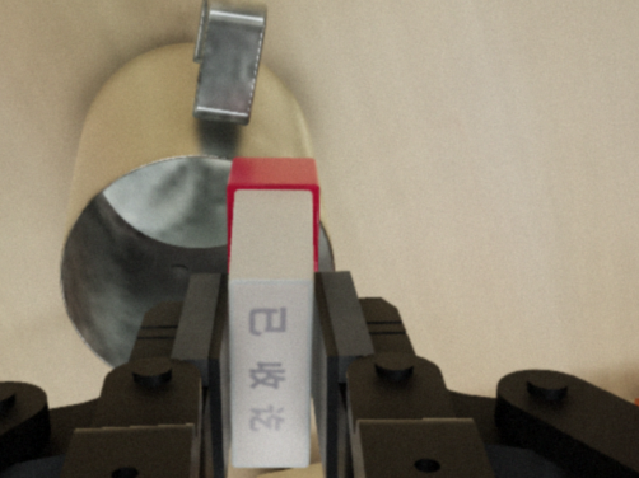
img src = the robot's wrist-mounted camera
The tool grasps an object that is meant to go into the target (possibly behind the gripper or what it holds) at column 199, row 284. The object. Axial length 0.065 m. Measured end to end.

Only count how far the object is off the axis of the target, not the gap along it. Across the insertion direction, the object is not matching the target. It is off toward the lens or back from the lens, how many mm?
Toward the lens, 10.9 mm.
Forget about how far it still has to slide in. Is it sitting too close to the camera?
Yes
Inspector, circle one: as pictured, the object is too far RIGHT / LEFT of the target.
Right
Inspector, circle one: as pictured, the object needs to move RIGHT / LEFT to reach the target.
Left
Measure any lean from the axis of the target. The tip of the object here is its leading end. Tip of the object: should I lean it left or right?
Left.
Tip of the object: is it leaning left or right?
Right.
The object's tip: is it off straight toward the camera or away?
Away, by 8°.
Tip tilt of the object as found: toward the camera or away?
As found, the tip is tilted 8° away from the camera.
